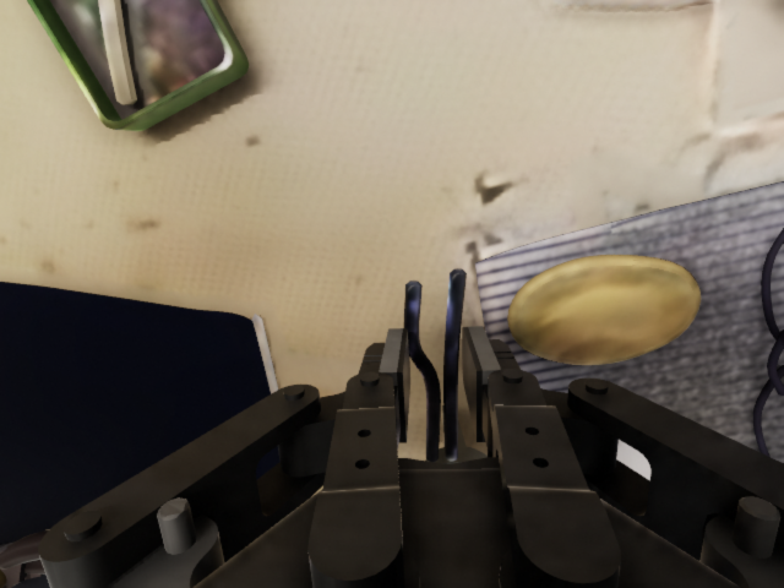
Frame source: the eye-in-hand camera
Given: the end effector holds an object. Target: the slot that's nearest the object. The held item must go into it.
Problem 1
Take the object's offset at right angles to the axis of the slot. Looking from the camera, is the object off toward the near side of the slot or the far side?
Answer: Far side
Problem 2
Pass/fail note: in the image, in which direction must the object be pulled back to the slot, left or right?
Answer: Right
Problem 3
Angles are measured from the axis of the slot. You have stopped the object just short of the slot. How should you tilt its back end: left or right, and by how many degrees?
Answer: Left, 1.7°
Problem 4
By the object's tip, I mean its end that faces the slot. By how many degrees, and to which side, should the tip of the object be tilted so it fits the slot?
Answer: 1.7° to the right
